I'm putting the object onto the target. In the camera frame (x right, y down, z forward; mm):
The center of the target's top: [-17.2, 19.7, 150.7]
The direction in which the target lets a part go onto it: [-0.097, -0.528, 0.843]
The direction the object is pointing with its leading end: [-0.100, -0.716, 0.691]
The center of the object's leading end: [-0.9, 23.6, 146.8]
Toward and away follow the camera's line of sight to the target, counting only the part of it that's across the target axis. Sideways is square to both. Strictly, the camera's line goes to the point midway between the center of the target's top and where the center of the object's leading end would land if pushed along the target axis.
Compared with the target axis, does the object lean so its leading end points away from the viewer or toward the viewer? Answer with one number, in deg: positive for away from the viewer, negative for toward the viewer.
-14
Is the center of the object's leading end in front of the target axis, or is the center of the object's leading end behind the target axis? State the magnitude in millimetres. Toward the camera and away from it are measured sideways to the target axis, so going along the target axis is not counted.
behind, 1.7 mm
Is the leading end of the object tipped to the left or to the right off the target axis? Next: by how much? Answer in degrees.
0°
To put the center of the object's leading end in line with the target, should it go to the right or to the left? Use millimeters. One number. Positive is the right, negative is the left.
-15.6
